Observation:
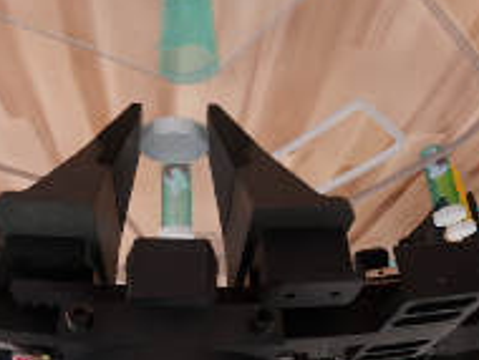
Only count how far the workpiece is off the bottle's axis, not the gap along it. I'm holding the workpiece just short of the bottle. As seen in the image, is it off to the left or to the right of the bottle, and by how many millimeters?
To the left, 5.6 mm
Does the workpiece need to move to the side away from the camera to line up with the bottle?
No
